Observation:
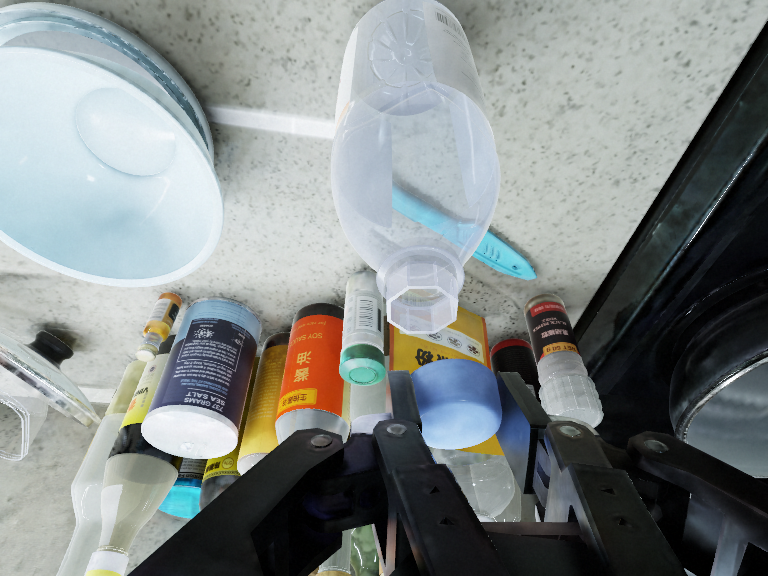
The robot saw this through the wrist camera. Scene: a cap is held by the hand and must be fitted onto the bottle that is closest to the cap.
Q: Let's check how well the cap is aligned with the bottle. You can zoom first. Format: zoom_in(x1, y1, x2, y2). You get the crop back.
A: zoom_in(370, 250, 570, 450)
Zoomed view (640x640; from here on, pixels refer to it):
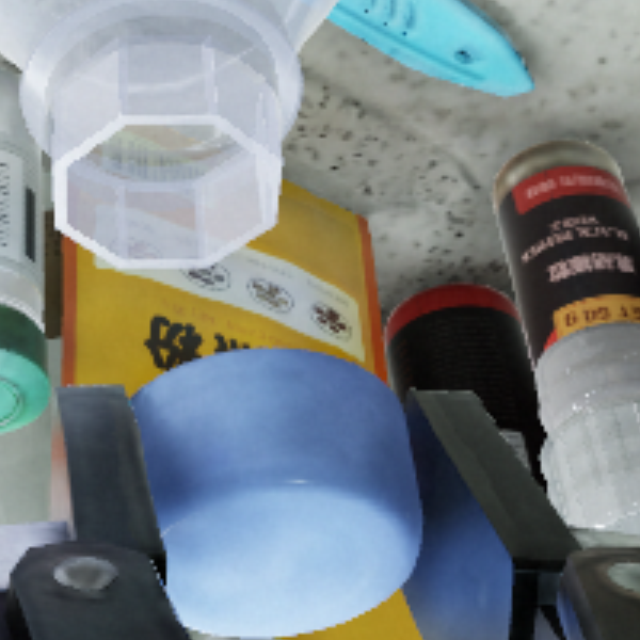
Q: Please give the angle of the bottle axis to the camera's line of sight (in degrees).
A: 47.4 degrees
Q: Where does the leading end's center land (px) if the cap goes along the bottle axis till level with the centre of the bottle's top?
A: [238, 281]
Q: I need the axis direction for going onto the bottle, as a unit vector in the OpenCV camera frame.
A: [0.01, -0.70, 0.71]
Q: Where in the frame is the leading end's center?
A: [254, 440]
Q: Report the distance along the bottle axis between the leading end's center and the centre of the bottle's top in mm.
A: 22.1 mm
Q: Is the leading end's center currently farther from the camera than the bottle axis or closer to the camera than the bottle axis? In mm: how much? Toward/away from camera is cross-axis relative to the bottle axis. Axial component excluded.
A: Farther, 15.8 mm
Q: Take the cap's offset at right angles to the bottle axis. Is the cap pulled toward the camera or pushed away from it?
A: pushed
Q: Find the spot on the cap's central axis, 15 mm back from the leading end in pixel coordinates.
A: [272, 564]
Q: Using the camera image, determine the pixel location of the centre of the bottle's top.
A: [166, 195]
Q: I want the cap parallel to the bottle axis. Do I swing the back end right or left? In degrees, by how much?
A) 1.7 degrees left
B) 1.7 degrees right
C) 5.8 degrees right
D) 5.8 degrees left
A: A
